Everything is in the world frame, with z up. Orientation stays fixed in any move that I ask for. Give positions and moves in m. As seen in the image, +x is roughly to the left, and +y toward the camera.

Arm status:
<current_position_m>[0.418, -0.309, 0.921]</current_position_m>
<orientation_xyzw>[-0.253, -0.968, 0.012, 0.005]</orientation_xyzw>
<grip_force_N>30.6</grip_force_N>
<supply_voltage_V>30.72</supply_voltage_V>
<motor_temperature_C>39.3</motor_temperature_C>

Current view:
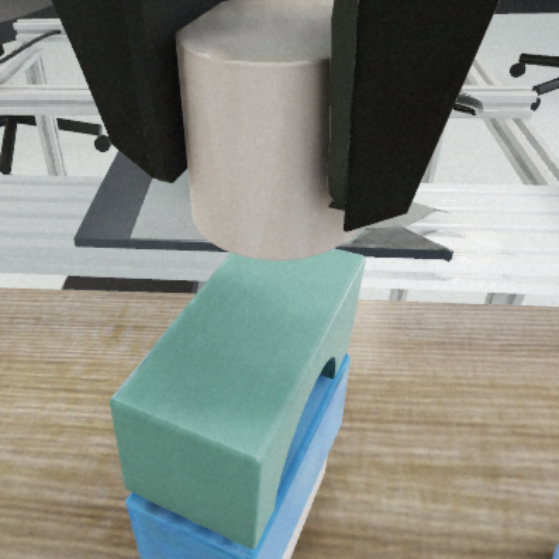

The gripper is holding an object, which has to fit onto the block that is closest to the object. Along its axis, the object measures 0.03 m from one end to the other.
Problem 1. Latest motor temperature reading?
39.3 C

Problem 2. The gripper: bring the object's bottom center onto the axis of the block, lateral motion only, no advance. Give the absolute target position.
[0.421, -0.313, 0.921]
